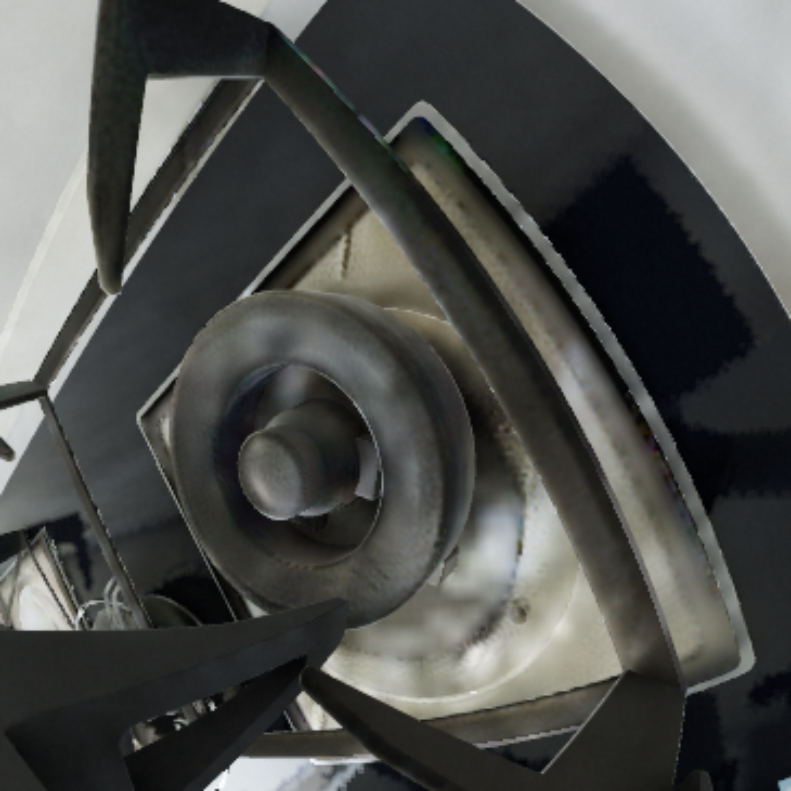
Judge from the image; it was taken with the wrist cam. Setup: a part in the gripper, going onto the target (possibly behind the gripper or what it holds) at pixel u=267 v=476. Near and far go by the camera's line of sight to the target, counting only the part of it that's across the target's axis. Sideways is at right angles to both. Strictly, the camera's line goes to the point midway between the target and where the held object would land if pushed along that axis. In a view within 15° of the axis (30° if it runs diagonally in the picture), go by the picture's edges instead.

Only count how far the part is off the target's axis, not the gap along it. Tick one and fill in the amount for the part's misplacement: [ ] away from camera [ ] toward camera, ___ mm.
Away from camera, 10.7 mm
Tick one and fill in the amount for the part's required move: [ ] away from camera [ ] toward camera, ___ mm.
Toward camera, 10.7 mm
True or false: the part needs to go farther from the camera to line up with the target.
False
